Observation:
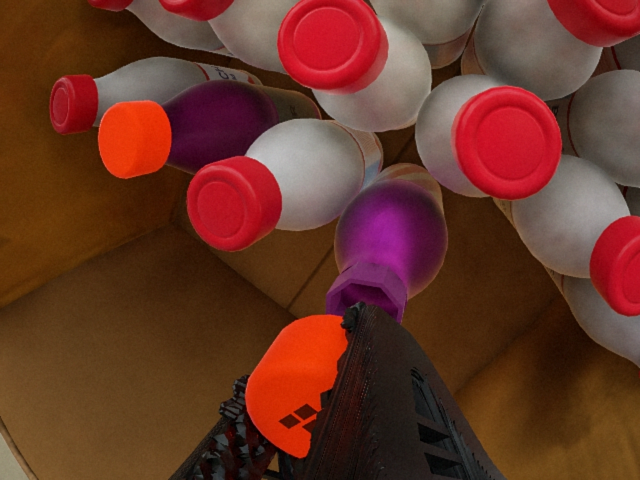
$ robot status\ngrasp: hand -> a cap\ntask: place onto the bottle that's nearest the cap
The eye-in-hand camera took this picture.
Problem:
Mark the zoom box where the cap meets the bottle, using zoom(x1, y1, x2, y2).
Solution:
zoom(160, 160, 480, 480)
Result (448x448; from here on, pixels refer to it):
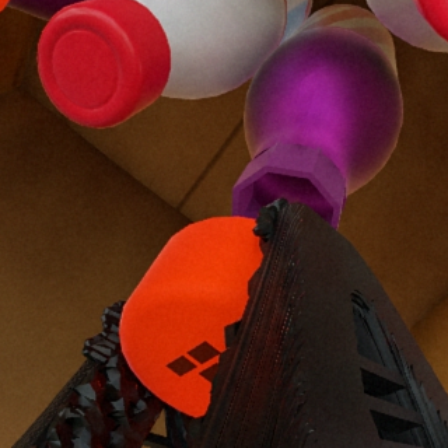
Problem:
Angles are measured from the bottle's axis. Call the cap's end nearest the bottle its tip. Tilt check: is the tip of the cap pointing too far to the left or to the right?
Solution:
left
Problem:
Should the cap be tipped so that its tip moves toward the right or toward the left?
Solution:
Its tip should move toward the right.
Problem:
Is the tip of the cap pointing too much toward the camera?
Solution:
No
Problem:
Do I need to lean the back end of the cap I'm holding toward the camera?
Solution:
No.
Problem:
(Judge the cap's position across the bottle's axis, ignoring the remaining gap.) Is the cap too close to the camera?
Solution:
Yes.
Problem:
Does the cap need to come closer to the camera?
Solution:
No.
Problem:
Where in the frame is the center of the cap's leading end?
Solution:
[245, 298]
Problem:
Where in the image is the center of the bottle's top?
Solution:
[283, 217]
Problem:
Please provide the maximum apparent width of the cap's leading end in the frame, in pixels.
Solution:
191 px
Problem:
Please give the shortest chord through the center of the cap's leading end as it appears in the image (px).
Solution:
140 px
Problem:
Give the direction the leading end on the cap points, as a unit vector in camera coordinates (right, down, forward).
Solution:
[0.28, -0.29, 0.91]
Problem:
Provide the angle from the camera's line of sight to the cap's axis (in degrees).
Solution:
43°
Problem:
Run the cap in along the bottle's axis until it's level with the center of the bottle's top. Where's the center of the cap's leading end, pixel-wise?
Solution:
[285, 204]
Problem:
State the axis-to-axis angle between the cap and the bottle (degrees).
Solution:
4°
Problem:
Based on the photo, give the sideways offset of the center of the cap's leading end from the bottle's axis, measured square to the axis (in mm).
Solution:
3.3 mm
